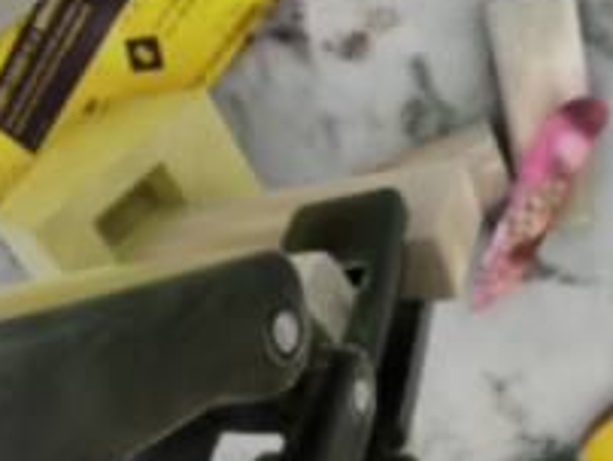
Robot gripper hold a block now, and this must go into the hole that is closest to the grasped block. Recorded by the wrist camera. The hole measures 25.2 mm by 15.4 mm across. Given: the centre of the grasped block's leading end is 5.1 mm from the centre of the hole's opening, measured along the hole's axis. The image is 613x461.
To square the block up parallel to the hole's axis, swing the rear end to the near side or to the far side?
near side

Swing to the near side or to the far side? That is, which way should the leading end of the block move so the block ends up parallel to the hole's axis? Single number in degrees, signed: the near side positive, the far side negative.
-10

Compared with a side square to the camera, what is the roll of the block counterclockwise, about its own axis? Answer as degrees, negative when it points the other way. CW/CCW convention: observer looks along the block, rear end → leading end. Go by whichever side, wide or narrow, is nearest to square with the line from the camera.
35

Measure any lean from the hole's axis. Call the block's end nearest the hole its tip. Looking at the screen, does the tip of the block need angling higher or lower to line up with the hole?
Higher

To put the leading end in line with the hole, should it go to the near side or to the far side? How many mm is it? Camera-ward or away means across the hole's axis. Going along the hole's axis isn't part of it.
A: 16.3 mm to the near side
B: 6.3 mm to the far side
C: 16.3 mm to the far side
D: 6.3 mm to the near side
D

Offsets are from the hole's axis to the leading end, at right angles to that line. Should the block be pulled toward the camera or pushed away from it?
pulled
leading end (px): [167, 256]
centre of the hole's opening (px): [142, 214]
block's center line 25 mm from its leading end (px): [244, 249]
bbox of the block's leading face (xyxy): [124, 205, 204, 310]
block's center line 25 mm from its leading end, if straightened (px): [228, 271]
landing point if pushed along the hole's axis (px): [156, 254]
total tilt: 16 deg
